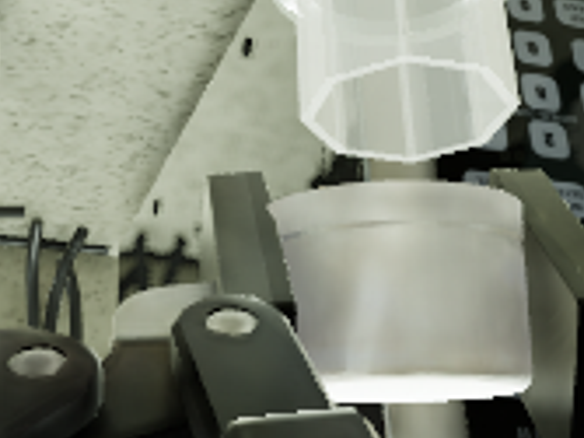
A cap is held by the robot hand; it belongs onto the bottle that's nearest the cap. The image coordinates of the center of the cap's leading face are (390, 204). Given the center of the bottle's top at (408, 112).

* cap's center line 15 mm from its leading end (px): (397, 331)
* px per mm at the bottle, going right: 8.2
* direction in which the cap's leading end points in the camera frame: [-0.01, -0.93, 0.38]
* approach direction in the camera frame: [-0.01, -0.79, 0.61]
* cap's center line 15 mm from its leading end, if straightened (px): (400, 323)
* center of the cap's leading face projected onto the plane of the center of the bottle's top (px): (384, 145)

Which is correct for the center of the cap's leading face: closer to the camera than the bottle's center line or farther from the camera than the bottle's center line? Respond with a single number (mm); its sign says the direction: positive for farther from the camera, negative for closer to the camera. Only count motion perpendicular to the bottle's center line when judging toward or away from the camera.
7.9

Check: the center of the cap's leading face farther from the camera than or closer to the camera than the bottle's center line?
farther

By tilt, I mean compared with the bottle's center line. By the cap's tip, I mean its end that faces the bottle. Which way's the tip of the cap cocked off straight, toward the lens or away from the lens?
Toward

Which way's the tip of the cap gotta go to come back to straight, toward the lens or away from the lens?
Away

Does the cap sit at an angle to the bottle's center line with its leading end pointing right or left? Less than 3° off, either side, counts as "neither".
neither

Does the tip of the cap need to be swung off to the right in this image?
No.

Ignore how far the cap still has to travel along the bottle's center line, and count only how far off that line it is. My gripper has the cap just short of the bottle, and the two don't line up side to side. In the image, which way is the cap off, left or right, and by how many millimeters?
Left, 3.4 mm

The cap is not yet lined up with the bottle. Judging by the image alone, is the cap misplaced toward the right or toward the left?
Toward the left
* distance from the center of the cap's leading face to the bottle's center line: 8.5 mm
